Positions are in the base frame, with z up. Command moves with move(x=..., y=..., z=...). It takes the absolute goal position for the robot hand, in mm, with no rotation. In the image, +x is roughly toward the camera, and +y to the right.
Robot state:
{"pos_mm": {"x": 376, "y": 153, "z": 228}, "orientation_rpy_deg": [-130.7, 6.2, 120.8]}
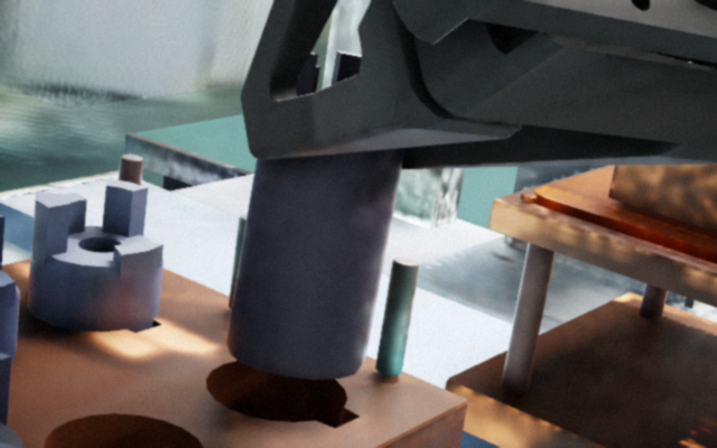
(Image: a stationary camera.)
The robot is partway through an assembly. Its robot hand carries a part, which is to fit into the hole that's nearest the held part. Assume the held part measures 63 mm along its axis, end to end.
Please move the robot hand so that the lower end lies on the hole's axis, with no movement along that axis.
move(x=379, y=152, z=228)
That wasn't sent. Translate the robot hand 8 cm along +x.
move(x=456, y=153, z=228)
